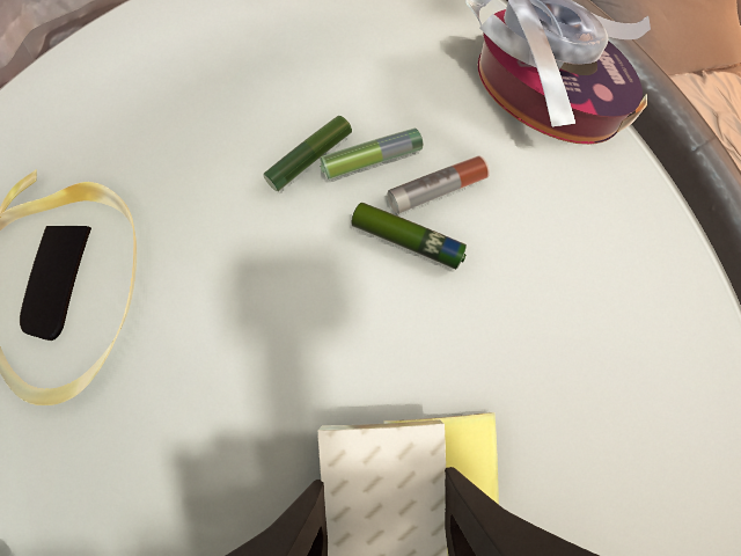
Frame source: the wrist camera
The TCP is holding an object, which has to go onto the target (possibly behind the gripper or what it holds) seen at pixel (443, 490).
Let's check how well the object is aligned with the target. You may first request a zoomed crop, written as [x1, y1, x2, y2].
[250, 186, 620, 556]
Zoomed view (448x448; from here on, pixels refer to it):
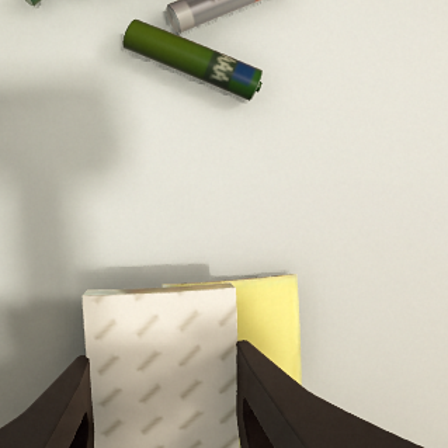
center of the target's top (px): (234, 368)
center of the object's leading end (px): (163, 379)
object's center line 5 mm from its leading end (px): (163, 386)
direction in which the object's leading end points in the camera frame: [0.02, 0.21, 0.98]
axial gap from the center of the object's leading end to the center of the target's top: 7.7 mm
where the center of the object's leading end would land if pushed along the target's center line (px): (163, 372)
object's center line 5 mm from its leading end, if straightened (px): (163, 383)
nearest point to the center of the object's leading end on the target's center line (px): (239, 375)
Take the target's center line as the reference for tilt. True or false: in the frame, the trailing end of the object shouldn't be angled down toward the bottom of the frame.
True
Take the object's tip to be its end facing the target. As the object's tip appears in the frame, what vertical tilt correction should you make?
Tip tilted down
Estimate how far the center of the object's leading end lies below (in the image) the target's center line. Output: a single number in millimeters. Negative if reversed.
+0.3
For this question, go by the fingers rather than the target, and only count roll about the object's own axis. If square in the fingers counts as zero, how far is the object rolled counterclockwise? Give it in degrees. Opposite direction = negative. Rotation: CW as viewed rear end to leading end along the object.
+0.9
